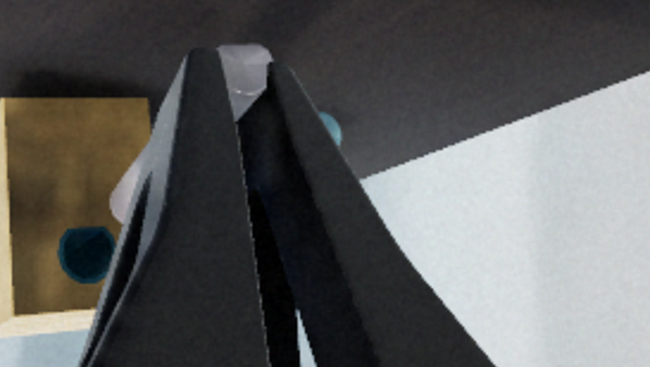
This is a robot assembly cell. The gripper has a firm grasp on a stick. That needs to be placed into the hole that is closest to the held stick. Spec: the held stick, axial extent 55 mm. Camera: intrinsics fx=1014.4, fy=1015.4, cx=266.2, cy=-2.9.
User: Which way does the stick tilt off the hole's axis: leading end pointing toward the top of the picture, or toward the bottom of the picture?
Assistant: Down
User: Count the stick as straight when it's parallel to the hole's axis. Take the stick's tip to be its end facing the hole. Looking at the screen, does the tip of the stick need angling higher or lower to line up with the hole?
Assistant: Higher
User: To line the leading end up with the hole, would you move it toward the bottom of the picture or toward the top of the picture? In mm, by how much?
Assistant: Down, 5.5 mm
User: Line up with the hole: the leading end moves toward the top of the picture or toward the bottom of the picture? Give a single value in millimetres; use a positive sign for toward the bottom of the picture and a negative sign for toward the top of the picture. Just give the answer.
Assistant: 5.5
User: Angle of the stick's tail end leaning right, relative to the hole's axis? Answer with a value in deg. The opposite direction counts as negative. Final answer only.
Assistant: -5
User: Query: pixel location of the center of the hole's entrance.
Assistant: (88, 252)
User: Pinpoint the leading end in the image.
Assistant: (133, 202)
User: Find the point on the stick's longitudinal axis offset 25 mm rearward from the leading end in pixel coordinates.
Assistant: (174, 151)
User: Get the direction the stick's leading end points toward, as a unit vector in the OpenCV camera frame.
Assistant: [-0.34, 0.46, 0.82]
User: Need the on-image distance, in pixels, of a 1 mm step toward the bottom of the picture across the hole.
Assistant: 6.0
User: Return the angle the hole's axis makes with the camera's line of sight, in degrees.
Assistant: 19°
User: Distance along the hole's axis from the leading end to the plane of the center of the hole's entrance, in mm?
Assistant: 13.8 mm
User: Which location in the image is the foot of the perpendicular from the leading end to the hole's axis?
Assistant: (112, 235)
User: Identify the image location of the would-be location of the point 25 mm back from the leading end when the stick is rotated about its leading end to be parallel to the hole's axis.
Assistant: (189, 161)
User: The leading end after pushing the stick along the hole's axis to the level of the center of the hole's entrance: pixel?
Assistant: (107, 221)
